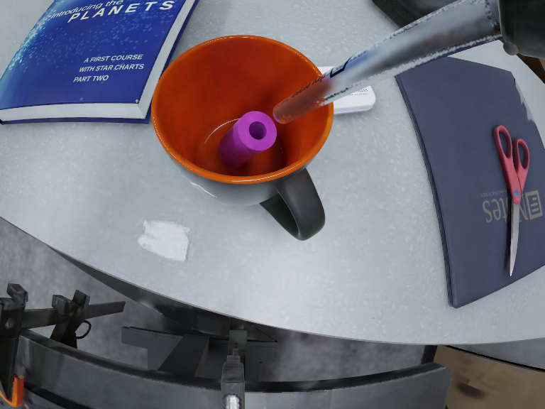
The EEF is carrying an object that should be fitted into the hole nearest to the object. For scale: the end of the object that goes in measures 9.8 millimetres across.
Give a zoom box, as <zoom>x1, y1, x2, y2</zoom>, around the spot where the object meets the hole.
<zoom>220, 50, 330, 160</zoom>
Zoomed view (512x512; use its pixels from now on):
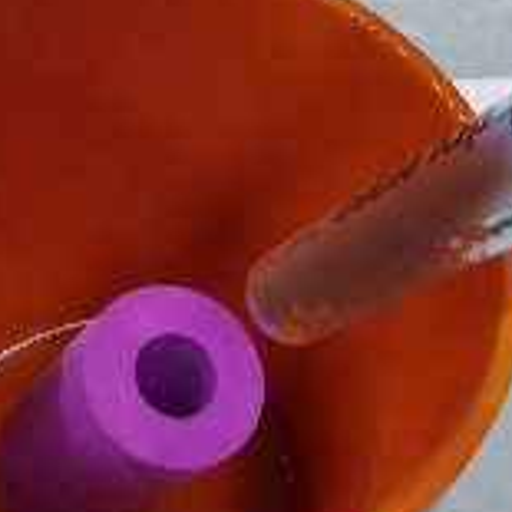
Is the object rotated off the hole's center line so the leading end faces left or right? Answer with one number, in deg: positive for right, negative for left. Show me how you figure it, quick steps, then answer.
Leading end at [288, 299]
30 mm back along its center line: [444, 210]
If it were straight, that would be at [462, 180]
The difference has a component of 19.7 px left
At about 10.93 px/mm, that's 19.7 / 10.93 = 1.8 mm
Its rear end leans asin(1.8 / 30) = 3° that way, so its leading end points right
Answer: 3
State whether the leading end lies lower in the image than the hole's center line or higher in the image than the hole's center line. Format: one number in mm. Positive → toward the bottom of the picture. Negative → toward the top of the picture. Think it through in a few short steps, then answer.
Leading end at [288, 299], hole at [176, 375]
Gap along the axis ≈ 28.0 mm
Pushed straight in, it lands at [181, 376]
Its miss has a component of 0.5 px toward the bottom of the picture
Scale that way ≈ 7.9 px/mm
Offset = 0.5 / 7.9 = 0.1 mm
Answer: 0.1
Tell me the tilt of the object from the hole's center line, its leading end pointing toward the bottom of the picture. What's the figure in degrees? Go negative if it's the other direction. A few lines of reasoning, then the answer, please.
Leading end at [288, 299]
30 mm back along its center line: [444, 210]
If it were straight, that would be at [462, 180]
The difference has a component of 33.9 px toward the bottom of the picture
At about 11.18 px/mm, that's 33.9 / 11.18 = 3.0 mm
Its rear end leans asin(3.0 / 30) = 6° that way, so its leading end points toward the top of the picture
Answer: -6
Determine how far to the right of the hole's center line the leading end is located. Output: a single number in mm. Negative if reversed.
0.6
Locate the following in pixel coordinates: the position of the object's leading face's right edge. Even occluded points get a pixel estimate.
[333, 306]
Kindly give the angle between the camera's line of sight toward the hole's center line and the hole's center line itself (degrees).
28°
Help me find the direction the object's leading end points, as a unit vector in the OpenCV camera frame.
[-0.37, -0.07, 0.93]
